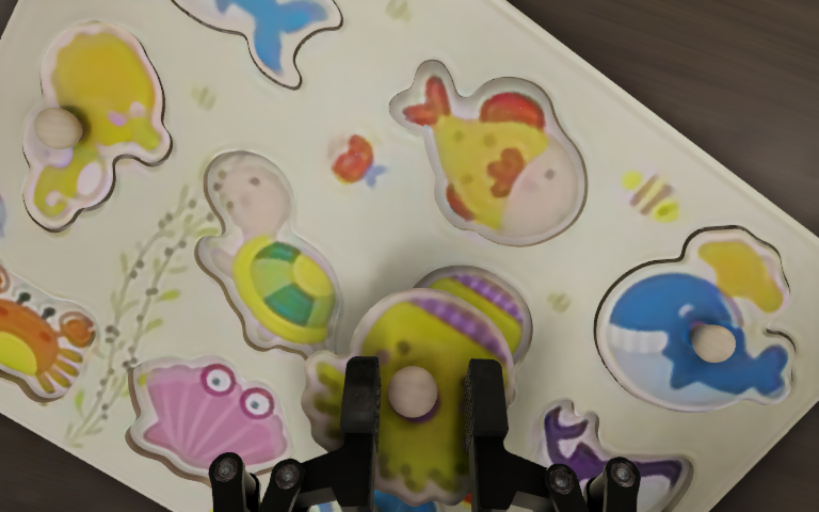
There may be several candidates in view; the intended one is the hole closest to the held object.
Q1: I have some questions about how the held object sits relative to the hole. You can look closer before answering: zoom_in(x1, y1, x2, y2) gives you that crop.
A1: zoom_in(270, 152, 630, 512)
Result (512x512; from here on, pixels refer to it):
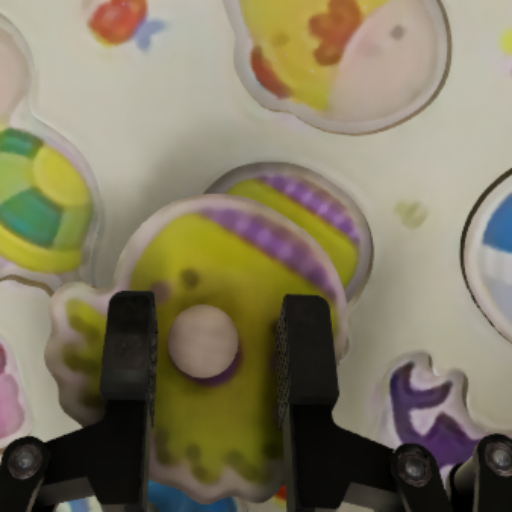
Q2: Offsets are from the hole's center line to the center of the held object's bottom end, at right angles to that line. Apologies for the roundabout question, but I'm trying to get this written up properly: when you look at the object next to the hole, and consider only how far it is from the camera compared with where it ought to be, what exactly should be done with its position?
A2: Move it farther from the camera
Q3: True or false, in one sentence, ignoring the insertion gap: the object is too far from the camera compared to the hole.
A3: False, it is not too far from the camera.
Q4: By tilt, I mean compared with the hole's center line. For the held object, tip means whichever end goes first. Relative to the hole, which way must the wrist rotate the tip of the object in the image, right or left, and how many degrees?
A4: Right, 2 degrees
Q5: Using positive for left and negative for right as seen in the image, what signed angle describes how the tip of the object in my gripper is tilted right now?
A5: 2°
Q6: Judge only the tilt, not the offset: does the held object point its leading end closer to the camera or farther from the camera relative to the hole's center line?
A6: Farther
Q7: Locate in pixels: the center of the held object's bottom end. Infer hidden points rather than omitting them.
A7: x=201, y=348
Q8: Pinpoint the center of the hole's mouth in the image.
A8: x=258, y=279
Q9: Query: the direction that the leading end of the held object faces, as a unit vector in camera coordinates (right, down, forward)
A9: [0.00, 0.13, 0.99]
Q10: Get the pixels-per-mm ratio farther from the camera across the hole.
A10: 3.7
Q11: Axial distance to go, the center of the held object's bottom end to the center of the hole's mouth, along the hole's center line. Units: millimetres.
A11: 40.2 mm
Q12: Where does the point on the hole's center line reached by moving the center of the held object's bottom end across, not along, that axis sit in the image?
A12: x=271, y=362
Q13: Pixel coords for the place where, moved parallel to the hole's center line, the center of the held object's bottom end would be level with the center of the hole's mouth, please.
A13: x=203, y=268
